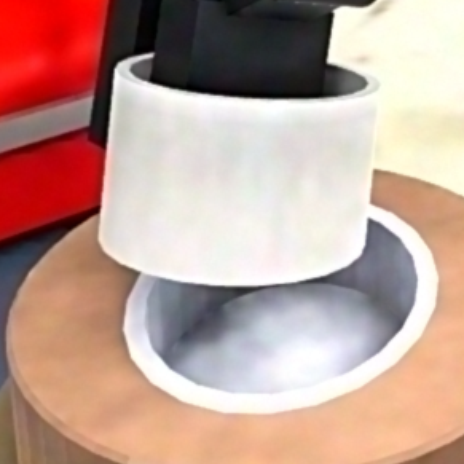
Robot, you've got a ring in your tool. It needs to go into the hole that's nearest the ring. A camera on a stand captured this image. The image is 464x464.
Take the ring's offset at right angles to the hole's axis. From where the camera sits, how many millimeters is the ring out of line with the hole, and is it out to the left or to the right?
5.1 mm, to the left

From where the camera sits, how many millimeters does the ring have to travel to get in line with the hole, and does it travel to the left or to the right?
5.1 mm, to the right

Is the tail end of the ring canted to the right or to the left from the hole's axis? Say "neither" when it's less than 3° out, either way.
right

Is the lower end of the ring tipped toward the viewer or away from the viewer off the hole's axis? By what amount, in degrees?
toward, 15°

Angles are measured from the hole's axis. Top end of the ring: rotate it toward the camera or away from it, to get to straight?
Toward

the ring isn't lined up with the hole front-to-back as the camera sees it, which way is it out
back, away from the camera

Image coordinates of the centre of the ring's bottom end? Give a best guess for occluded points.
(235, 237)

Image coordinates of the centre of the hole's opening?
(284, 288)

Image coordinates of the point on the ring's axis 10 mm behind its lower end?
(244, 145)

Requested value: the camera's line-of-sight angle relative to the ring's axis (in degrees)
74°

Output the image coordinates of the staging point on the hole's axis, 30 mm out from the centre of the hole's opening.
(277, 29)

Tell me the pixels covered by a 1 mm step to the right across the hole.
9.4

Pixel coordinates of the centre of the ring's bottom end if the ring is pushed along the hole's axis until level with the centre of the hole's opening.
(236, 278)

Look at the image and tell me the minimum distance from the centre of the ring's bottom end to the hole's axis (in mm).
5.7 mm
